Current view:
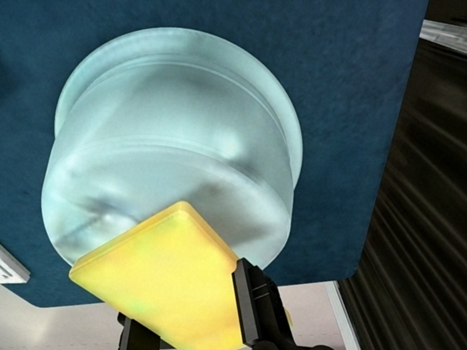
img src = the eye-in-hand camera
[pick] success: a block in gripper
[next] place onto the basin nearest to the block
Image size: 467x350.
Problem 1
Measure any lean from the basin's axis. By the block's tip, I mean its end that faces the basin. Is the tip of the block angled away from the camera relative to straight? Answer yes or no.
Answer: yes
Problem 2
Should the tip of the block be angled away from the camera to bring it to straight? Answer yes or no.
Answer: no
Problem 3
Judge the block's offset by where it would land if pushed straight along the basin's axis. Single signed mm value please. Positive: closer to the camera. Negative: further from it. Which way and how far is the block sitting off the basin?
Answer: 30.5
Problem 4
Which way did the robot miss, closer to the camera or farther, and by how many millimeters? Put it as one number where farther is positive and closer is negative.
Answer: -30.5 mm
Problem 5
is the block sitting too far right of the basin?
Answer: yes
